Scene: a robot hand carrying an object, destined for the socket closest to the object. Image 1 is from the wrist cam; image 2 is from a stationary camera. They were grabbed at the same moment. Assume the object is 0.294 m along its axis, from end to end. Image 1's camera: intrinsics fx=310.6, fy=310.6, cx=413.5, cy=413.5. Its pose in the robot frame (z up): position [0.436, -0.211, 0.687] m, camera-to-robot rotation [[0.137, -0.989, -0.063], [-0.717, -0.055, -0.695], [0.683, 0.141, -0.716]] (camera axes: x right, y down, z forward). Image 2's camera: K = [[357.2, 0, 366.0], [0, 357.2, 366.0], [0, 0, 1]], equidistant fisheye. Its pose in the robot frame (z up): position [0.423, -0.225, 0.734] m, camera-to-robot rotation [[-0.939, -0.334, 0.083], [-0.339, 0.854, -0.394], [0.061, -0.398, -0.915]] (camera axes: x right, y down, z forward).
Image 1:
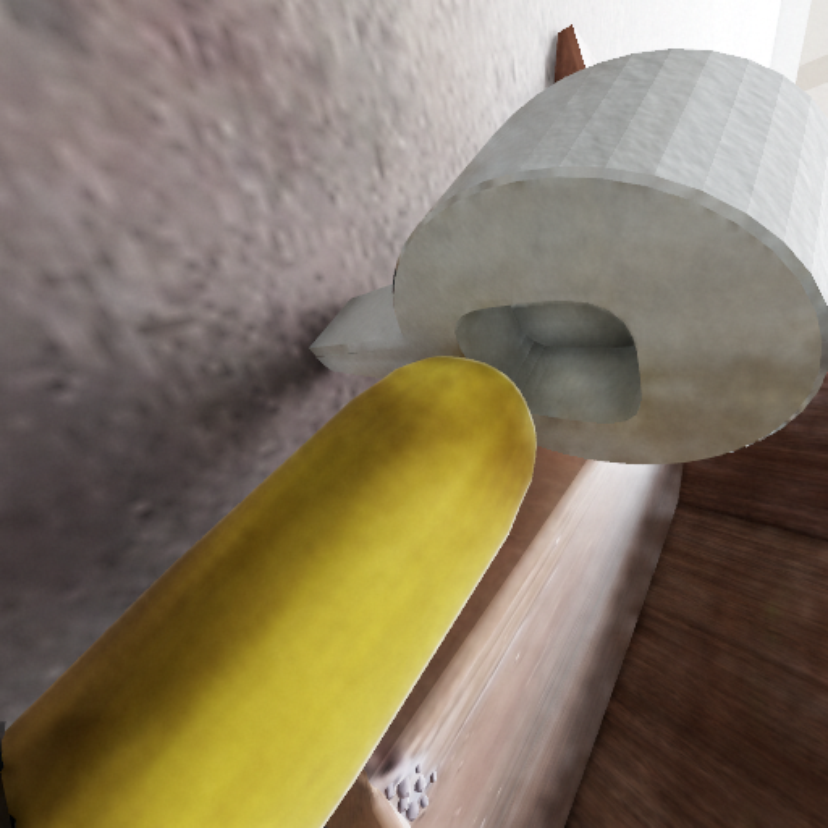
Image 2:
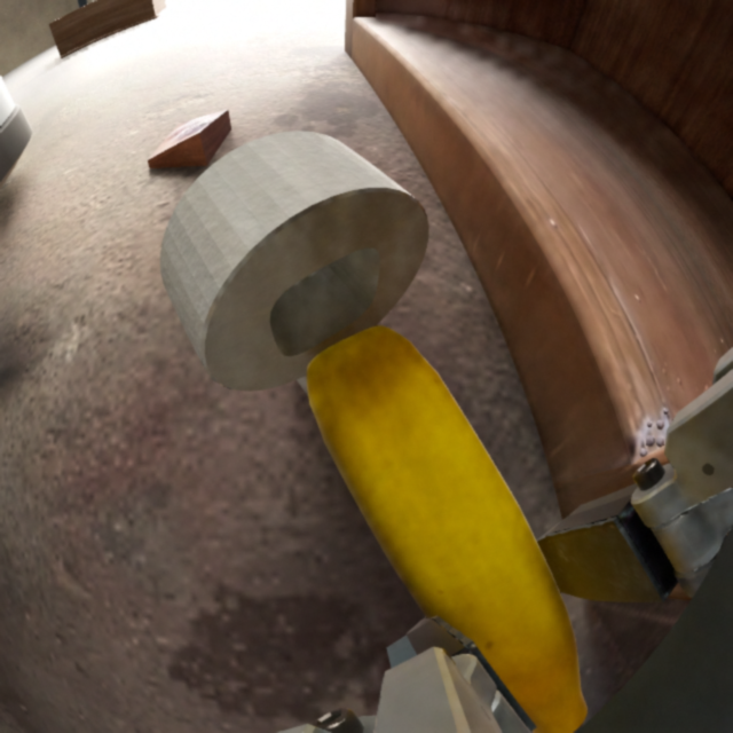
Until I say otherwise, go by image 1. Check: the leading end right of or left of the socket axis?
left
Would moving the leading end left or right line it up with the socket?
right
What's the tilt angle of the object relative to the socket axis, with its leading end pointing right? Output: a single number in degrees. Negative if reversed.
9.5
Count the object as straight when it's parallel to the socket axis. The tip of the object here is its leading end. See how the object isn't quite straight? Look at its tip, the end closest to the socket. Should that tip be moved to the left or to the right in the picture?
Left
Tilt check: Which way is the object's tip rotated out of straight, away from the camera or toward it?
The tip is rotated 1.7° away from the camera.
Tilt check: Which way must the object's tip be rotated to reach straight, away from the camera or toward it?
The tip must be rotated 1.7° toward the camera.
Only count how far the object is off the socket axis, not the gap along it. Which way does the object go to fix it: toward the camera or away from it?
Toward the camera, 3.0 mm.
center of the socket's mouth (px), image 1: [539, 370]
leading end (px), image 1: [481, 398]
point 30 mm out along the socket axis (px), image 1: [470, 510]
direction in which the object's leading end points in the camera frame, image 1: [0.64, -0.70, 0.31]
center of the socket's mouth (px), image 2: [328, 306]
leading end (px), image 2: [344, 350]
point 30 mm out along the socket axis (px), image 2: [404, 399]
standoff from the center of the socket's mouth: 9.2 mm
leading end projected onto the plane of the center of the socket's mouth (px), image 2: [324, 325]
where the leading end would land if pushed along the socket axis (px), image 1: [501, 363]
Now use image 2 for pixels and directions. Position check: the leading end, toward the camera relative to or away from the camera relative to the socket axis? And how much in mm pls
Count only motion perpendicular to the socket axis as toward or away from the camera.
away, 6.8 mm
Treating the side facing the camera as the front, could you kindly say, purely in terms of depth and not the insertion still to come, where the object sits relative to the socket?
Behind it
